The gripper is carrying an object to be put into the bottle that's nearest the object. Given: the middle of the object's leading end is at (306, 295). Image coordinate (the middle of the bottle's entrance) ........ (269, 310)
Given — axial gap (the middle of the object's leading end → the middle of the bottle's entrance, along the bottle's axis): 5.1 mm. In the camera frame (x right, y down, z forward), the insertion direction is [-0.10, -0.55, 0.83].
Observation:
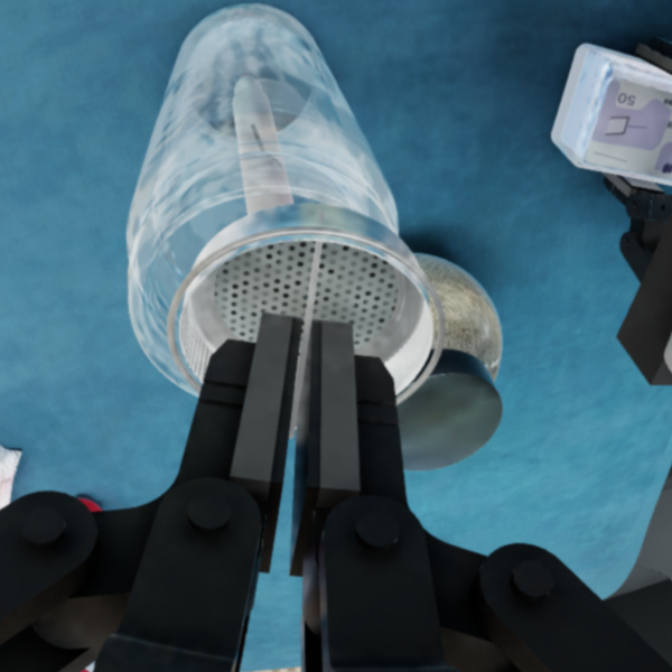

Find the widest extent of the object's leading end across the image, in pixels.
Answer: 222
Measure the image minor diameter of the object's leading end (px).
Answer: 170
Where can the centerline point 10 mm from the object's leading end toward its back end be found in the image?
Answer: (306, 330)
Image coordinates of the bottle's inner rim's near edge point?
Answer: (252, 195)
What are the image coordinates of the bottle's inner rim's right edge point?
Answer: (396, 293)
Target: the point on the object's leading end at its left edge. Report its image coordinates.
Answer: (196, 302)
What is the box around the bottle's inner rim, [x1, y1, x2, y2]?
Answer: [141, 194, 396, 403]
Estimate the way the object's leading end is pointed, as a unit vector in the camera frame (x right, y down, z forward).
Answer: [-0.01, -0.63, 0.77]
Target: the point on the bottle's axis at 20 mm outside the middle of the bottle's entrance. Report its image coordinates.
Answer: (275, 374)
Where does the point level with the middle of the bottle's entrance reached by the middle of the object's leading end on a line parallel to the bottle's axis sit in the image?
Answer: (303, 281)
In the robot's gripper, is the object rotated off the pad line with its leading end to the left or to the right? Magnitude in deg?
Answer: 3.5° left
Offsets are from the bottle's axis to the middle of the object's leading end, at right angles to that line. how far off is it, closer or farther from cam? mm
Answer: closer, 6.1 mm
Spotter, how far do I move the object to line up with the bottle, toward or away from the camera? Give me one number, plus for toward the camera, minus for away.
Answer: -6.1 mm
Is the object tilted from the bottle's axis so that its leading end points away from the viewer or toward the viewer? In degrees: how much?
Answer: 5.5° toward
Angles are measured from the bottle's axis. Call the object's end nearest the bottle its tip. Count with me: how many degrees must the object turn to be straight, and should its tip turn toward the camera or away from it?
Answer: 5.5 degrees, away from the camera.
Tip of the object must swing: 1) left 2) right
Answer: 1
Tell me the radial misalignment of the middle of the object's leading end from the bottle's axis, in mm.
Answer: 9.8
